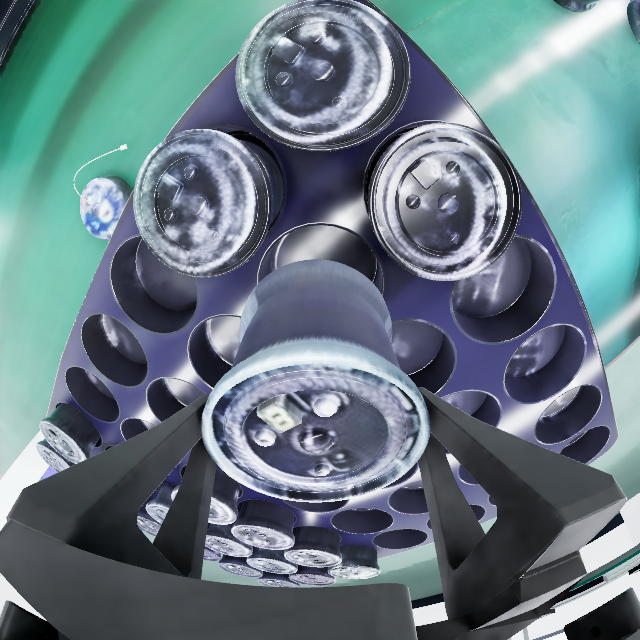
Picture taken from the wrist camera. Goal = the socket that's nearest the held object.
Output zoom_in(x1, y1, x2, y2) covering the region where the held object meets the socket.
zoom_in(200, 130, 580, 510)
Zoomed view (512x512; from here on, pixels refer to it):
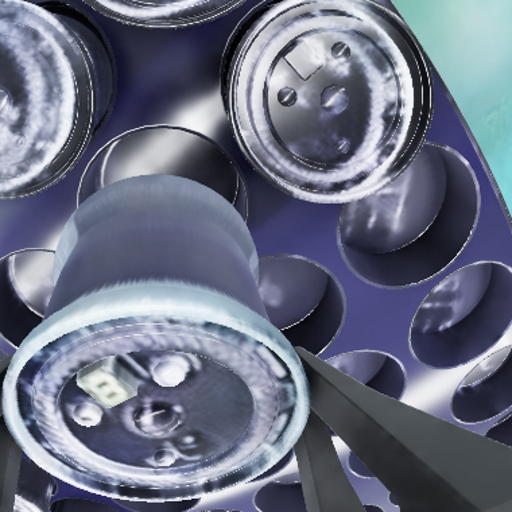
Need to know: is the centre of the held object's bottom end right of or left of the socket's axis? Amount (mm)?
right, 1.7 mm
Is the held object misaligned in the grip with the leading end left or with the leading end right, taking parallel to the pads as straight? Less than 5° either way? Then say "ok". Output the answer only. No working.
ok
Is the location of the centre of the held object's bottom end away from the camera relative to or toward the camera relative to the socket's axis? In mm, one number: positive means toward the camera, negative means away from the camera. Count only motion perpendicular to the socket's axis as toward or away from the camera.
-4.1
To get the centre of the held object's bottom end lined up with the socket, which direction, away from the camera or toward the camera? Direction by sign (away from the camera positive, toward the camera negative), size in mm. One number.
-4.1
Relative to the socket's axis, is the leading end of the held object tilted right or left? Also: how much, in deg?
left, 5°
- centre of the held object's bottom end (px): x=155, y=266
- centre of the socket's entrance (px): x=162, y=210
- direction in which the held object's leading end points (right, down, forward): [-0.01, -0.50, 0.86]
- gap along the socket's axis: 39.4 mm
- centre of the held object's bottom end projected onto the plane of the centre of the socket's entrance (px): x=164, y=220
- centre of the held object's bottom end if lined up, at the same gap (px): x=153, y=255
